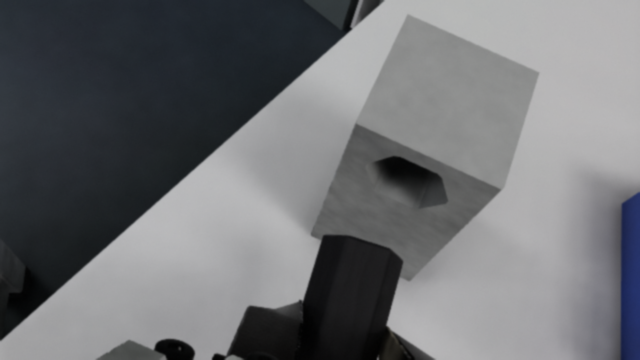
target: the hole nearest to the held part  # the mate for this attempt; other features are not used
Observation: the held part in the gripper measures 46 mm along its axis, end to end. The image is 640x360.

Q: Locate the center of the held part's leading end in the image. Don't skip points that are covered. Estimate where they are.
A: [363, 246]

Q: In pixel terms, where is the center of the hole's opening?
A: [406, 183]

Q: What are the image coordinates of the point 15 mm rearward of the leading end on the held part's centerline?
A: [347, 301]

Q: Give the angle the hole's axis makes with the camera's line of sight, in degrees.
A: 59

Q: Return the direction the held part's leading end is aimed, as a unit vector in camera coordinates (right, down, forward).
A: [0.29, -0.93, 0.24]

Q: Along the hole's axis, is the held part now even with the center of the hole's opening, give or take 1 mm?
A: No

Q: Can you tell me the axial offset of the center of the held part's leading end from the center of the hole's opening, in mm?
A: 18.6

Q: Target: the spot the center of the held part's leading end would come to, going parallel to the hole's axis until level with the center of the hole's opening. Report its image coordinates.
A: [387, 189]

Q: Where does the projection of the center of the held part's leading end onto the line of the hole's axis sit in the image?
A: [382, 242]

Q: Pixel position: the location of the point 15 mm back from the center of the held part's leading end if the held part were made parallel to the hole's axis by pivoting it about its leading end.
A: [342, 296]

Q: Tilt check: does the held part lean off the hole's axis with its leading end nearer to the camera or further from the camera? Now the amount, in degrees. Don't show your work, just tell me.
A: 15° nearer

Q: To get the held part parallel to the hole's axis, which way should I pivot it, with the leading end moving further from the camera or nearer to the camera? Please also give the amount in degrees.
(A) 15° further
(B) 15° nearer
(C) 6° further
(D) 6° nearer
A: A

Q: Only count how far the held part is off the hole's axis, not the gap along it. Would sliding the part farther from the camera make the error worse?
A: Yes

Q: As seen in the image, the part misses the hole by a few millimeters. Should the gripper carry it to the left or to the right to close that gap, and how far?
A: To the right, 4.2 mm
